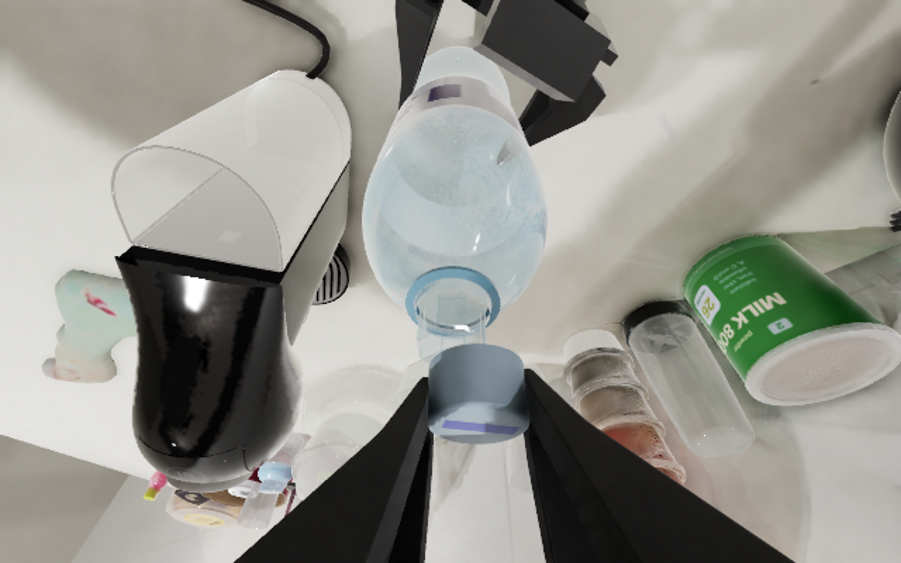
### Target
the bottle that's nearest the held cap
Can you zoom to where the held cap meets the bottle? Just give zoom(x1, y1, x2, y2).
zoom(360, 250, 560, 450)
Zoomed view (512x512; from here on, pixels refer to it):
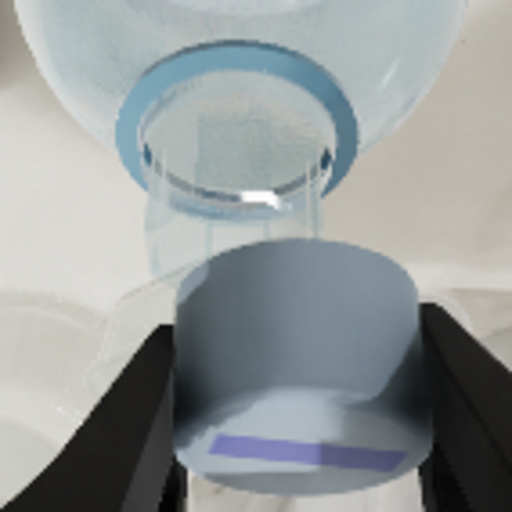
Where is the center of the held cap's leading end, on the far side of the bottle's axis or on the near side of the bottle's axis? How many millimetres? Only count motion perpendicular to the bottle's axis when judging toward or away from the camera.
far side, 3.3 mm
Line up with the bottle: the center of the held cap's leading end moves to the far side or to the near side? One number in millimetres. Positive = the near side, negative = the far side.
3.3
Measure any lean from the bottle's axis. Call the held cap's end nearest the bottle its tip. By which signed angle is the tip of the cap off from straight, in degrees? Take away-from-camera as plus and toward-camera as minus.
-6°
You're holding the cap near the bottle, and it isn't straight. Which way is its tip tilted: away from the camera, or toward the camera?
toward
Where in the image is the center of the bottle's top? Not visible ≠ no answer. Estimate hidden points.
[234, 252]
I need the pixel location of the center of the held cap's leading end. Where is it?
[296, 306]
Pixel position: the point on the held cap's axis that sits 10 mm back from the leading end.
[299, 387]
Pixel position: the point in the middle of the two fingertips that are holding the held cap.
[296, 355]
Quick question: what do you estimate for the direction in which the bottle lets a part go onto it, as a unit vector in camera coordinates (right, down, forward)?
[0.02, -0.65, 0.76]
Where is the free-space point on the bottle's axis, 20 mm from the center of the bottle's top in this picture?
[231, 405]
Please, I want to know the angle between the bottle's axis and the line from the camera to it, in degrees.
51°
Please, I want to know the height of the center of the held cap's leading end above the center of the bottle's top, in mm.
5.3 mm
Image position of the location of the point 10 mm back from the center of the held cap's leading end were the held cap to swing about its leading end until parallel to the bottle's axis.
[299, 382]
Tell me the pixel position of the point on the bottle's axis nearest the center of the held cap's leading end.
[233, 289]
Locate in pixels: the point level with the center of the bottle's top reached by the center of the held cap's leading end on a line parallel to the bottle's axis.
[294, 269]
